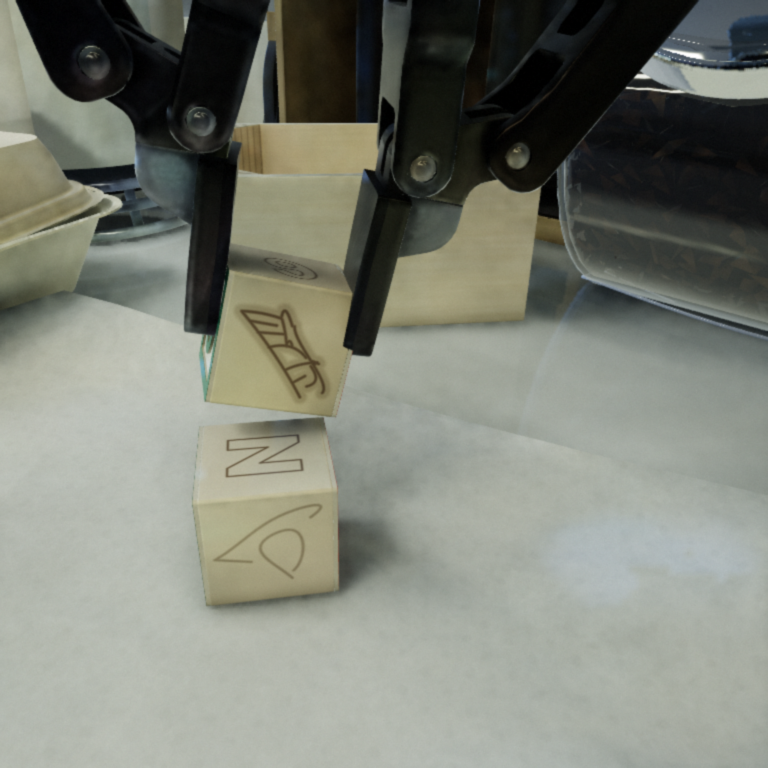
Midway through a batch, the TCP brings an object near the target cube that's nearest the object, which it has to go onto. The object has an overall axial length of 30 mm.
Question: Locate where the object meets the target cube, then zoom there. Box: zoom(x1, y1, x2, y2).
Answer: zoom(60, 240, 450, 630)
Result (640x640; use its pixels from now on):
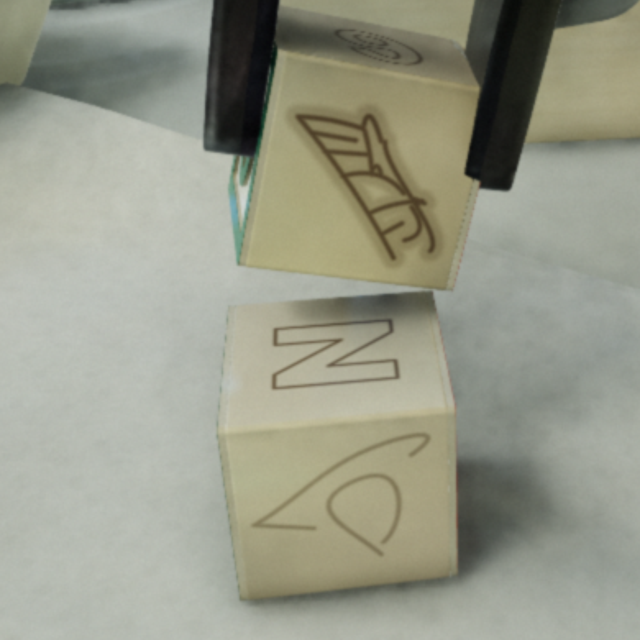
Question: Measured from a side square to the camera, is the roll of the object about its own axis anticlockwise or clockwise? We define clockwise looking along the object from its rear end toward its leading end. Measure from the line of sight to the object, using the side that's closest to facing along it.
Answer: anticlockwise
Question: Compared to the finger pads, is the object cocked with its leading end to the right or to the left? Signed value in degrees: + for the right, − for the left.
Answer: -3
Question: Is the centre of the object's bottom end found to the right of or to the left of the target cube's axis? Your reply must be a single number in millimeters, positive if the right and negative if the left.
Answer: +1.1
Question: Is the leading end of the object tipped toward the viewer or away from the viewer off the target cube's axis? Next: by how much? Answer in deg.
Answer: toward, 6 degrees
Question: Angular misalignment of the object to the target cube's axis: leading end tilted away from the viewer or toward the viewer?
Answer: toward
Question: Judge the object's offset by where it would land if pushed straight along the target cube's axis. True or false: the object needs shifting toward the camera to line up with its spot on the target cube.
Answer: True
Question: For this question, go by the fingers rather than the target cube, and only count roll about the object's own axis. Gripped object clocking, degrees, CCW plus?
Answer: +7°
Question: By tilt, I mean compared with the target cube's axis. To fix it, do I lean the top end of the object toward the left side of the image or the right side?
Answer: Left side
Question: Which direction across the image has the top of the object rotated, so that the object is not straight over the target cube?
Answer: Right
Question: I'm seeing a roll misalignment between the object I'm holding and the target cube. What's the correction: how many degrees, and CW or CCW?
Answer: 5° CW
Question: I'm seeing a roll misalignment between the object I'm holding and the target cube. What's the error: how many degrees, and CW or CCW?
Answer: 5° CCW
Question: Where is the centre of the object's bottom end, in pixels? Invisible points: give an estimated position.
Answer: (334, 238)
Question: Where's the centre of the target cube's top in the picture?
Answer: (334, 352)
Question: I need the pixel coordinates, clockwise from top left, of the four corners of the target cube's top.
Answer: (228, 303), (432, 287), (456, 408), (215, 431)
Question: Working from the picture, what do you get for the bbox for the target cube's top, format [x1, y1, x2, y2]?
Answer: [215, 287, 456, 431]
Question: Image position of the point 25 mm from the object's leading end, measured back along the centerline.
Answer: (369, 75)
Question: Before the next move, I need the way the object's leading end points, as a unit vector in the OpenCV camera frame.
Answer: [-0.25, 0.91, 0.33]
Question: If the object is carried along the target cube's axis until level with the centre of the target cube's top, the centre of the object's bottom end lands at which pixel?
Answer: (337, 282)
